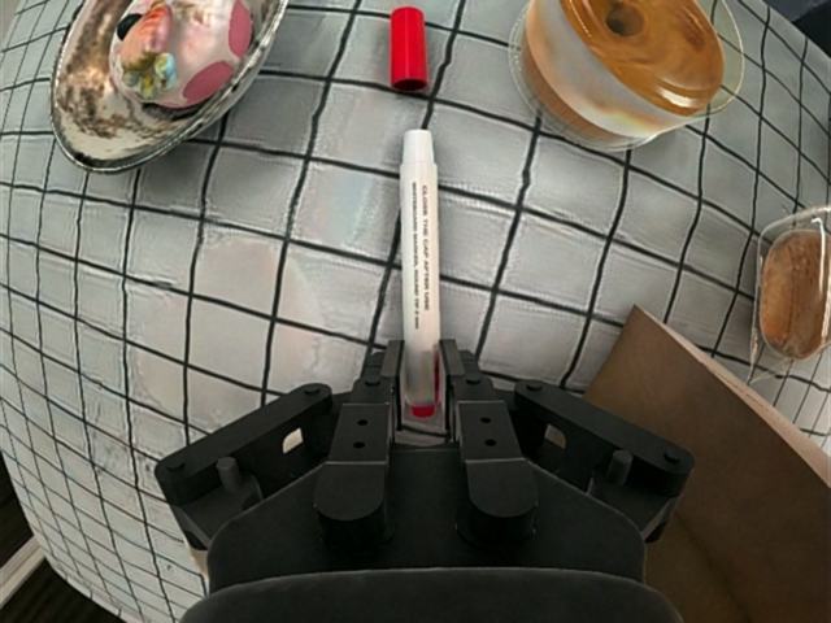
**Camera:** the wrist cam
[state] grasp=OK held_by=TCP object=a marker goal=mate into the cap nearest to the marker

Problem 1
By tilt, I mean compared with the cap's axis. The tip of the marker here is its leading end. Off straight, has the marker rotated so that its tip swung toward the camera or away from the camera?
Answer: Away from the camera
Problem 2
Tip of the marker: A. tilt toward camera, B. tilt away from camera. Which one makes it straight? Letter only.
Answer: A
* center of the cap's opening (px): [409, 85]
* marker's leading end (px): [417, 133]
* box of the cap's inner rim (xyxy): [393, 79, 425, 90]
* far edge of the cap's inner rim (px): [409, 90]
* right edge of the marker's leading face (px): [431, 132]
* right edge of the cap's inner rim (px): [425, 84]
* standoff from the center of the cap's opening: 21.9 mm
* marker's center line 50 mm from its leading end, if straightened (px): [421, 252]
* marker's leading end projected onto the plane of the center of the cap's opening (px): [415, 85]
